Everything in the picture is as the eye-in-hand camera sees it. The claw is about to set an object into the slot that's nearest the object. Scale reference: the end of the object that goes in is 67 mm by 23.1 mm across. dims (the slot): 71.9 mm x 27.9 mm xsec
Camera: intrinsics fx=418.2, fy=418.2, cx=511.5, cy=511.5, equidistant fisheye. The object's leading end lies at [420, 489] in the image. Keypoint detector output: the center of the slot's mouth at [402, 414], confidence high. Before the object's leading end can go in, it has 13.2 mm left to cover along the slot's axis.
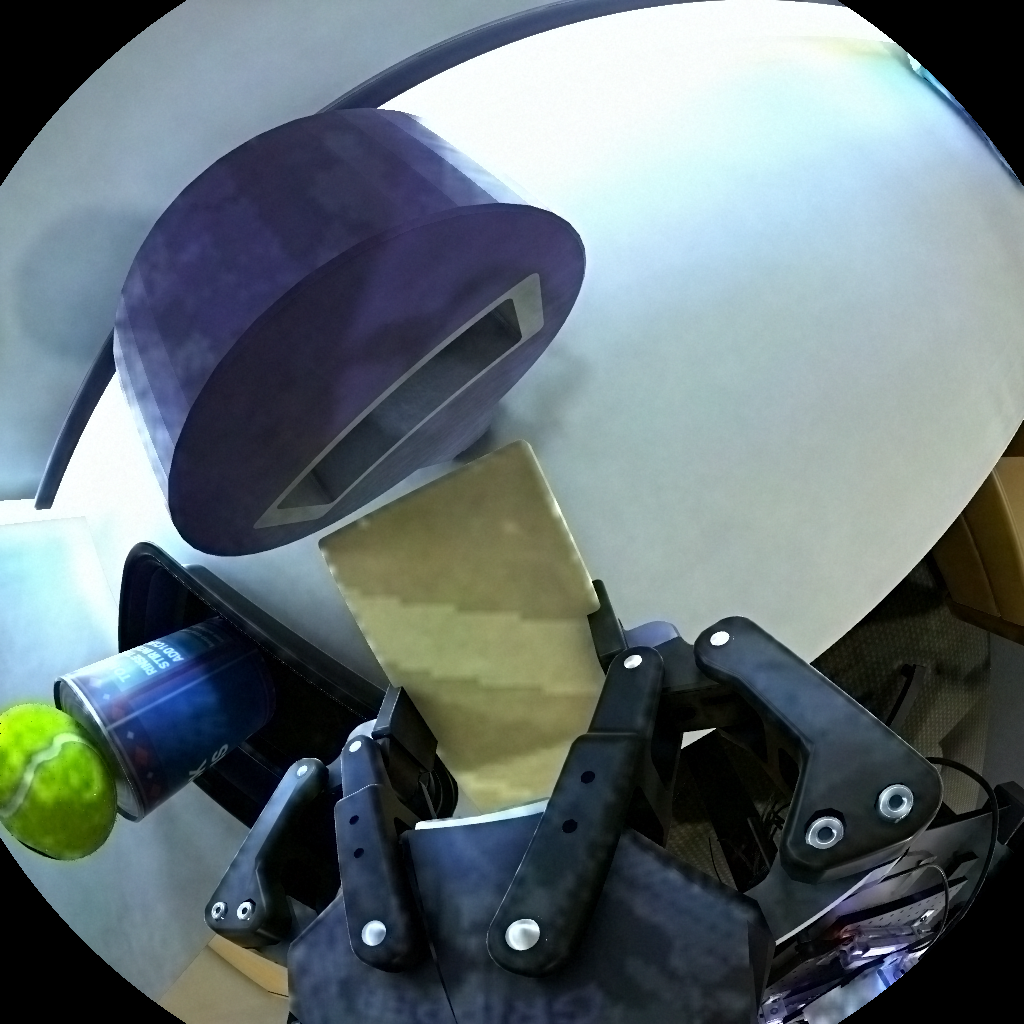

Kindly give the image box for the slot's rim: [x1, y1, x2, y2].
[273, 295, 522, 509]
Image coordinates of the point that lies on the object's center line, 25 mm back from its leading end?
[458, 566]
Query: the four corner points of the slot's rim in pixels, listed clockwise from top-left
[273, 509], [511, 295], [522, 339], [331, 503]
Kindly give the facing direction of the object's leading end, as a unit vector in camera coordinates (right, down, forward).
[-0.42, -0.90, -0.08]
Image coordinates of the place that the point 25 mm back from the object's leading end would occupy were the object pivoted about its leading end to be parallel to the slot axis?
[474, 557]
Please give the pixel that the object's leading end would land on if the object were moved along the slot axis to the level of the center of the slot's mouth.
[394, 454]
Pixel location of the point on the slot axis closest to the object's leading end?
[433, 455]
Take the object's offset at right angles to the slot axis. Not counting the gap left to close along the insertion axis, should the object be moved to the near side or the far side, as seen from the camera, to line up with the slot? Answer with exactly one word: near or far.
near
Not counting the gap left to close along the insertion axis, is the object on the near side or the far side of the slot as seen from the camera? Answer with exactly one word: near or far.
far
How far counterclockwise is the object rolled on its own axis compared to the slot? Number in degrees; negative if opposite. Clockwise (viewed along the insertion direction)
+1.1
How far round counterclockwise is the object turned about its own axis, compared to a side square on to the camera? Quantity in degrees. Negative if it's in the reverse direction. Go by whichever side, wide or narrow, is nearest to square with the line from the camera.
+17.8
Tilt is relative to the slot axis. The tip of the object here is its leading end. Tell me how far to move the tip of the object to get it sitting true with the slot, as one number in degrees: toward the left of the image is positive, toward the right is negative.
12.5°
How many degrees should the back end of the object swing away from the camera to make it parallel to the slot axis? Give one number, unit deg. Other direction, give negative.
-6.9
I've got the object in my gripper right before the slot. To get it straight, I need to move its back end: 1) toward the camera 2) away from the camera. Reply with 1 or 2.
1
